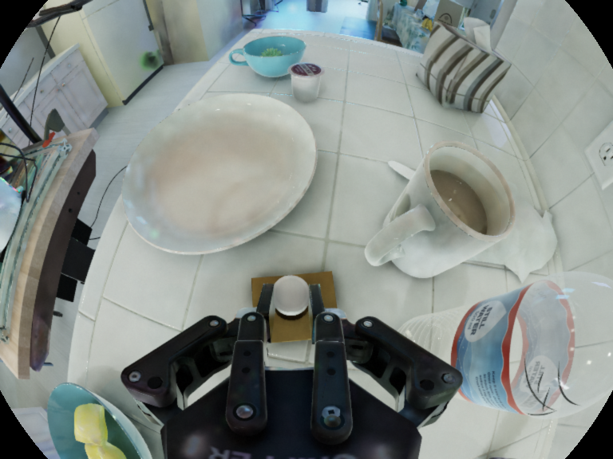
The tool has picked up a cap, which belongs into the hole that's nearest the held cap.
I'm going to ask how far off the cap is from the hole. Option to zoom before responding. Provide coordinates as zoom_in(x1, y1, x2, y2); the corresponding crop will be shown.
zoom_in(230, 260, 330, 360)
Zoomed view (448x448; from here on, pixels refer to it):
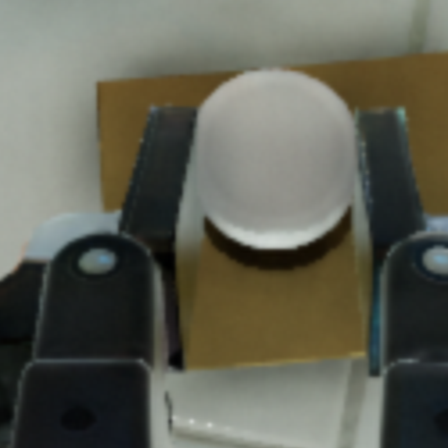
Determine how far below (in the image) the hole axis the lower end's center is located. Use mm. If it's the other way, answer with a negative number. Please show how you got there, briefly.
Lower end at (274, 167), hole at (275, 186)
Gap along the axis ≈ 26.9 mm
Pushed straight in, it lands at (277, 189)
Its miss has a component of 2.9 px down in the image
Scale that way ≈ 5.45 px/mm
Offset = 2.9 / 5.45 = 0.5 mm
So: 0.5
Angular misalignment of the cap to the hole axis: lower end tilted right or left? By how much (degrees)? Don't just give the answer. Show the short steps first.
Lower end at (274, 167)
10 mm back along its center line: (274, 153)
If it were straight, that would be at (272, 157)
The difference has a component of 1.5 px right
At about 6.9 px/mm, that's 1.5 / 6.9 = 0.2 mm
Its upper end leans asin(0.2 / 10) = 1° that way, so its lower end points left
So: left, 1°
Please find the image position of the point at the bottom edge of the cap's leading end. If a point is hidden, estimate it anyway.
(273, 249)
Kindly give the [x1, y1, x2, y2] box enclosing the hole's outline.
[190, 103, 361, 269]
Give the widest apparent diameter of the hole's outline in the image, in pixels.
172 px
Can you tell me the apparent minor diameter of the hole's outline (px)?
166 px
